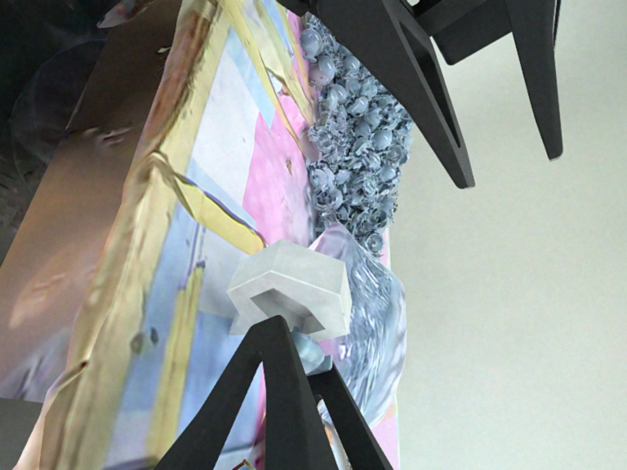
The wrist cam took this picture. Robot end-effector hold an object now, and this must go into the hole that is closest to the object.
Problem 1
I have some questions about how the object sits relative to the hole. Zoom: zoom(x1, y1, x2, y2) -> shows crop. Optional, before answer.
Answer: zoom(220, 210, 390, 380)
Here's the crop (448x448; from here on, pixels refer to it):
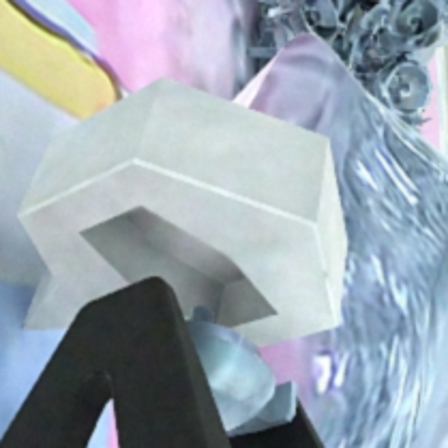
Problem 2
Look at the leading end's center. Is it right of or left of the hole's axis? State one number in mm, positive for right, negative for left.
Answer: 5
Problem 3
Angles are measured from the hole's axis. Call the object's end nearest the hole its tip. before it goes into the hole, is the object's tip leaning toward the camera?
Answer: no
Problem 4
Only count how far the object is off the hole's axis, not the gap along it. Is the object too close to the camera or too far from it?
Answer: Too close
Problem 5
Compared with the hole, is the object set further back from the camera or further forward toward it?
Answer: Further forward
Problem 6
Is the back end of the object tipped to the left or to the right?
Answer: right
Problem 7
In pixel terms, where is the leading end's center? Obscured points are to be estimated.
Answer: (202, 311)
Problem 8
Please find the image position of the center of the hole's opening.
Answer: (180, 274)
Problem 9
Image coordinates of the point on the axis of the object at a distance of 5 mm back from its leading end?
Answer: (198, 340)
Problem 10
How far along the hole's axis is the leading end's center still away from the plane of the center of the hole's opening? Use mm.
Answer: 7 mm
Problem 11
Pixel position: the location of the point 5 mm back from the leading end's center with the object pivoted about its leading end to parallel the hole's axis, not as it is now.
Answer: (195, 340)
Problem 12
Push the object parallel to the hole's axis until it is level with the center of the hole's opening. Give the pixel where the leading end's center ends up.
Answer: (211, 273)
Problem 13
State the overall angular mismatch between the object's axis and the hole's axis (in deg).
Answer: 6°
